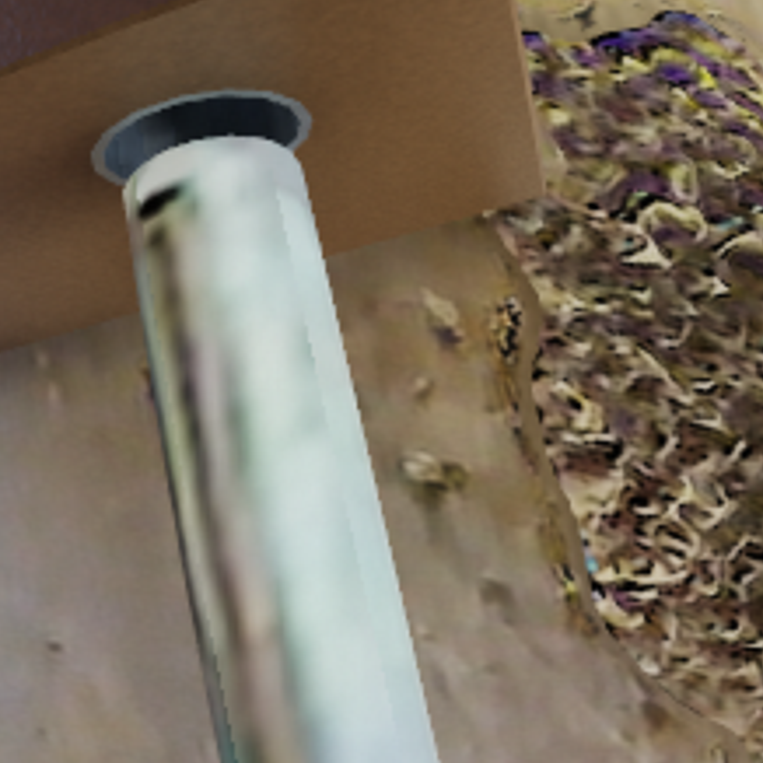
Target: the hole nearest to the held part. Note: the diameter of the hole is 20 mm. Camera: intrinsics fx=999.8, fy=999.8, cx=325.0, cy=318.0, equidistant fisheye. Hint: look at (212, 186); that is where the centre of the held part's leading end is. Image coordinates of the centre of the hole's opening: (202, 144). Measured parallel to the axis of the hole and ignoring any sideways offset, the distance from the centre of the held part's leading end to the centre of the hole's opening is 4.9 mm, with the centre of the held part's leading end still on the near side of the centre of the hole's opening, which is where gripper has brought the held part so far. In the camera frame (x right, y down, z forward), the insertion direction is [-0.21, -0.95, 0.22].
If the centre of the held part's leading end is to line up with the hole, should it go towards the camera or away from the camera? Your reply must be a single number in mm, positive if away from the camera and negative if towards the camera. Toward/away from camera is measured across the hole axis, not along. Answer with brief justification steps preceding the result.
Leading end at (212, 186), hole at (202, 144)
Gap along the axis ≈ 4.9 mm
Pushed straight in, it lands at (204, 142)
Its miss has a component of 1.3 px towards the camera
Scale that way ≈ 4.04 px/mm
Offset = 1.3 / 4.04 = 0.3 mm
=> 0.3
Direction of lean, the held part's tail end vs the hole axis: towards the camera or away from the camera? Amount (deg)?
towards, 8 deg
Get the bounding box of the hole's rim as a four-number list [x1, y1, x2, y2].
[103, 95, 299, 184]
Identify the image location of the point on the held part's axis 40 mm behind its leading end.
(291, 590)
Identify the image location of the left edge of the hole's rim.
(103, 164)
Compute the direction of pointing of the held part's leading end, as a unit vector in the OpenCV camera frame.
[-0.21, -0.91, 0.36]
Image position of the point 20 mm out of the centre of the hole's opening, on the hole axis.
(239, 333)
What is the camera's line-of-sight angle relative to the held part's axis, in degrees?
60 deg
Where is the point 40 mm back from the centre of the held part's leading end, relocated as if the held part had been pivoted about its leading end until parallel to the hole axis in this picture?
(295, 591)
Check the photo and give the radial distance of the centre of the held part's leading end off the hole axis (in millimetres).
0.4 mm
